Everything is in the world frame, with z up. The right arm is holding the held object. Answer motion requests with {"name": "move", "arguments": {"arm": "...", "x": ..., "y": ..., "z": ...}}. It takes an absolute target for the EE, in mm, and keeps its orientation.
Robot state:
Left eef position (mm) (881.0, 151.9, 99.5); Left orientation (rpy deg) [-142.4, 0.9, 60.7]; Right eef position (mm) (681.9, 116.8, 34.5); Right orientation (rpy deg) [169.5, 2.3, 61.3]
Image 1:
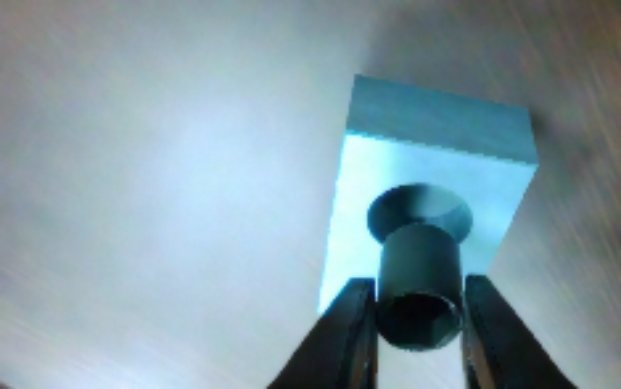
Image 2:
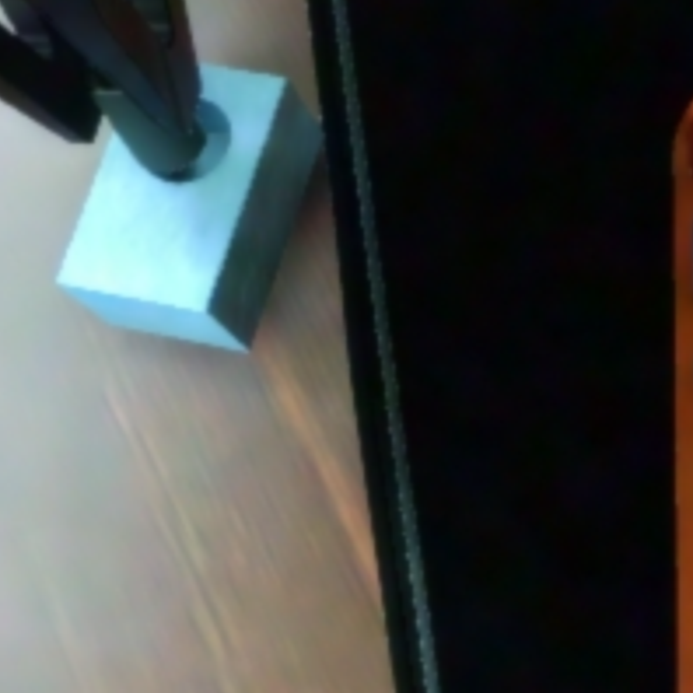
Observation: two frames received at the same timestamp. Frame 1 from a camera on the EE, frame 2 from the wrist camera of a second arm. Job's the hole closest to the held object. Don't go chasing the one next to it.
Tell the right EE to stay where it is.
{"name": "move", "arguments": {"arm": "right", "x": 681.9, "y": 116.8, "z": 34.5}}

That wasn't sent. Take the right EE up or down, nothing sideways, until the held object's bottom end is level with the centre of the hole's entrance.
{"name": "move", "arguments": {"arm": "right", "x": 681.9, "y": 116.8, "z": 30.3}}
